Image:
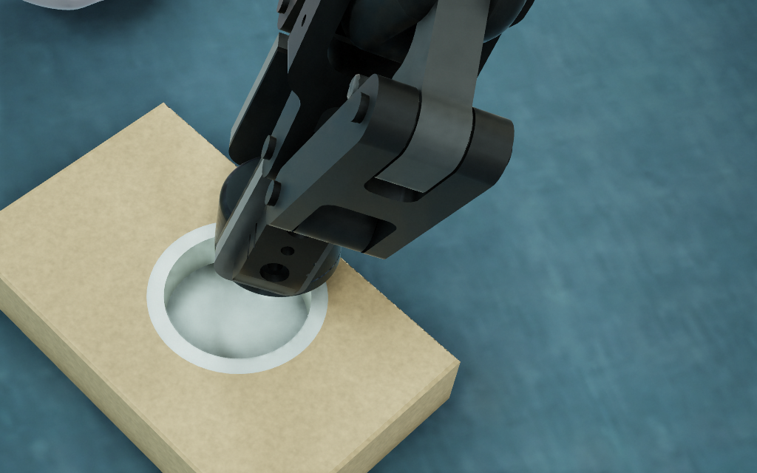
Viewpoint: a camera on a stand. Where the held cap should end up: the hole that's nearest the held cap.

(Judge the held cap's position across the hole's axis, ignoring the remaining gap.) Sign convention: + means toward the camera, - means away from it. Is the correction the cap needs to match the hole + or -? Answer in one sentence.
The correction is +.
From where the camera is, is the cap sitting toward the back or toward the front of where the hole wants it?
back
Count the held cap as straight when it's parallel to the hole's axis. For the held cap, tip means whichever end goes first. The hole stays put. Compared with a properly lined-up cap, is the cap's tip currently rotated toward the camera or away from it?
The tip is rotated 6° toward the camera.
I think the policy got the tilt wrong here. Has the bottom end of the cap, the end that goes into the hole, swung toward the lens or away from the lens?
toward
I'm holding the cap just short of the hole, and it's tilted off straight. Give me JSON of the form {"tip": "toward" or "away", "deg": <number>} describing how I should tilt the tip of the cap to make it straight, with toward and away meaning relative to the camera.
{"tip": "away", "deg": 6}
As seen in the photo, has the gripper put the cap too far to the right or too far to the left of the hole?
It has put it too far to the right.
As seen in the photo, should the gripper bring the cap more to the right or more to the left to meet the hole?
It should bring it more to the left.
